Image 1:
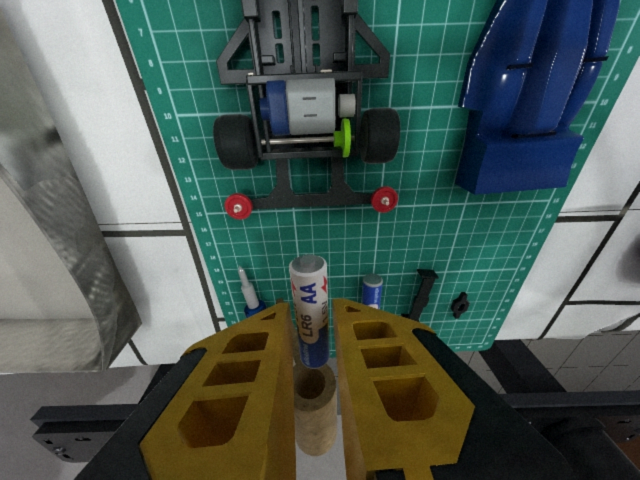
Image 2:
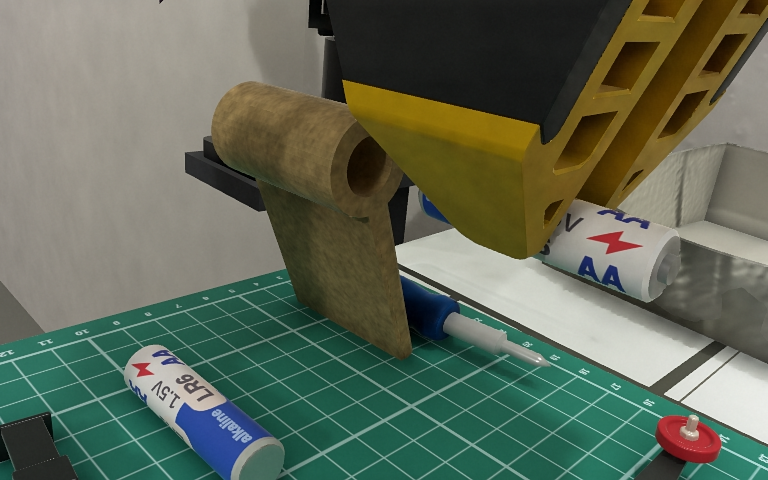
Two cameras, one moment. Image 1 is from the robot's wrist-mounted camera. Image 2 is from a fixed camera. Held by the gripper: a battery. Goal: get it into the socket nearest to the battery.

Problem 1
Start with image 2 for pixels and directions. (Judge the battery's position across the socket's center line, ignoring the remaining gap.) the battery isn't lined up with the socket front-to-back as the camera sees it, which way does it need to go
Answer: back, away from the camera
